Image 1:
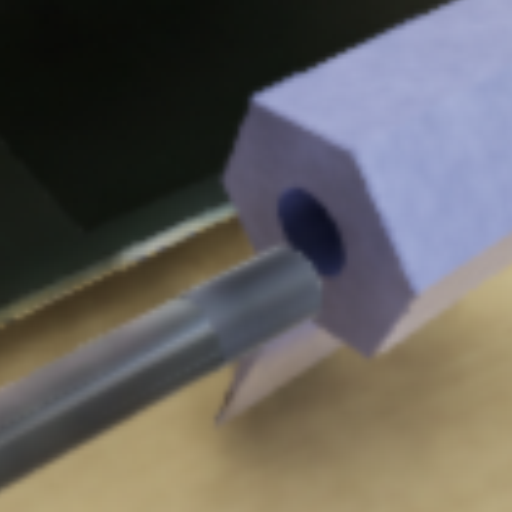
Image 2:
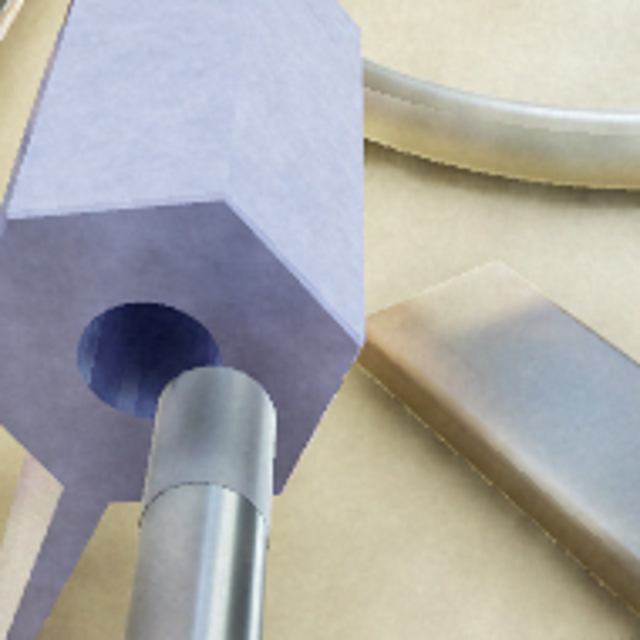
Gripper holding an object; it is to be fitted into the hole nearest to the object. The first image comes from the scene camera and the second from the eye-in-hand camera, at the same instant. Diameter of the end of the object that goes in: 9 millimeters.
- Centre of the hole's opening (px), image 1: [310, 232]
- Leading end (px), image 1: [300, 278]
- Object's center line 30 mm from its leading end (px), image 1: [81, 396]
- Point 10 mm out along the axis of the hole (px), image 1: [245, 271]
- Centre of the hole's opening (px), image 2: [148, 361]
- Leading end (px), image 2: [216, 408]
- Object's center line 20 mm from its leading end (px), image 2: [198, 581]
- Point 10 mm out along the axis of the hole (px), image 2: [135, 443]
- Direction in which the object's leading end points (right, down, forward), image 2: [0.14, -0.38, 0.92]
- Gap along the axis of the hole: 7.0 mm
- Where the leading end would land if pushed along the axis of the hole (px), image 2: [222, 352]
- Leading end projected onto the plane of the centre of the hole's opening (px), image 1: [345, 251]
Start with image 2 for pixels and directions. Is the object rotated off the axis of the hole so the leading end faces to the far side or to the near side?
Far side
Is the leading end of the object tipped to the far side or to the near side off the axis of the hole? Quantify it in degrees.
Far side, 6 deg
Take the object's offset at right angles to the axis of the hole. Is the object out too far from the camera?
No
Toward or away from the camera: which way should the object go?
Away from the camera
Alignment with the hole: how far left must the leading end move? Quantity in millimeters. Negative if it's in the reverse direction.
+5.9
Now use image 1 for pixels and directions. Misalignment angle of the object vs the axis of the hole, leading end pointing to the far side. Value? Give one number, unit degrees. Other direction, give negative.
+5
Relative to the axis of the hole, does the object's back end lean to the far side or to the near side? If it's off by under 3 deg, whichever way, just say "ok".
Near side
